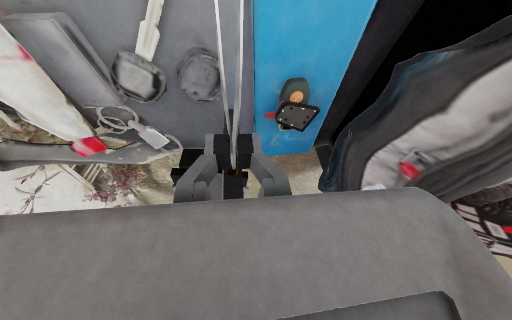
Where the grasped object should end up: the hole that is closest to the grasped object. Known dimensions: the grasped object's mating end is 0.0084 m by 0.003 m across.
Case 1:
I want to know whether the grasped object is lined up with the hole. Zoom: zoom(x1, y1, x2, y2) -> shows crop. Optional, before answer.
zoom(180, 100, 280, 200)
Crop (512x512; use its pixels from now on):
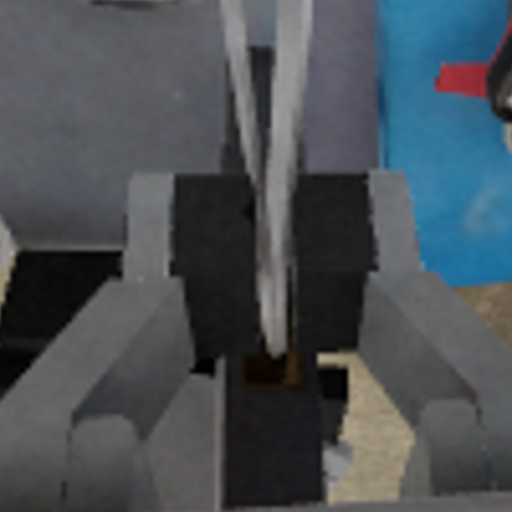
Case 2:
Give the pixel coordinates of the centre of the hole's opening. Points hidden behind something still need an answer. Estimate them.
(271, 347)
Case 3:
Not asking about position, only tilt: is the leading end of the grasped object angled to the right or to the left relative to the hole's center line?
Right
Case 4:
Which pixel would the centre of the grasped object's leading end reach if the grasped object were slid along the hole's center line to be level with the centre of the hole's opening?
(272, 348)
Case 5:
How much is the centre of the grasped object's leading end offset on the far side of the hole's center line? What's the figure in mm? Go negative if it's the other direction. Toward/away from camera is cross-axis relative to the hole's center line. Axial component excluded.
-0.2
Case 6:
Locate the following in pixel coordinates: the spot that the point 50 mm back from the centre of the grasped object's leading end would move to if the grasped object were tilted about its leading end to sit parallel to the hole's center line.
(310, 98)
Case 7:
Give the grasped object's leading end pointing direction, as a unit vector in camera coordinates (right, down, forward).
[-0.10, 0.54, 0.84]
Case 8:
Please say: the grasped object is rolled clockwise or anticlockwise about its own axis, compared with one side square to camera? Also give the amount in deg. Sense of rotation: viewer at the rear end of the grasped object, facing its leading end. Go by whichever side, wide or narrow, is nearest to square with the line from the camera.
Can't tell exactly from this view: somewhere between 7.0° anticlockwise and 36.0° anticlockwise. A closer look or another angle would help.
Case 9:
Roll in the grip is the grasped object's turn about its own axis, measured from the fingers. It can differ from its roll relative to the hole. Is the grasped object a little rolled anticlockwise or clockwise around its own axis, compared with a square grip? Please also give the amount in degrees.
Can't tell exactly from this view: somewhere between 12.0° clockwise and 17.0° anticlockwise. A closer look or another angle would help.
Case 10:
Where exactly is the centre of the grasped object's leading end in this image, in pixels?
(273, 342)
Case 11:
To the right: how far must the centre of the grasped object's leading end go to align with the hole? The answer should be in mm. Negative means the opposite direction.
-0.1
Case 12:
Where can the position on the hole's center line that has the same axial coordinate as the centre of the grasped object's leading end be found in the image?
(272, 341)
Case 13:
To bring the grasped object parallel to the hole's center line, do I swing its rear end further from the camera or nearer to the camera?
Further
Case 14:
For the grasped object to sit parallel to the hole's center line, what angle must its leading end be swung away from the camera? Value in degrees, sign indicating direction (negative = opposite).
-4.7
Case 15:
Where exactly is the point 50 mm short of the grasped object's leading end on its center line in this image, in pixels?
(265, 116)
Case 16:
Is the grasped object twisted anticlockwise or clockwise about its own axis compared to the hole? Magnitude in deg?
Hard to tell from this view: somewhere between 3.0° anticlockwise and 32.0° anticlockwise. I'd look again from closer, or from another side.
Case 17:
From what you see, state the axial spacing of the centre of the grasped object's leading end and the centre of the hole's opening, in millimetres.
1.7 mm
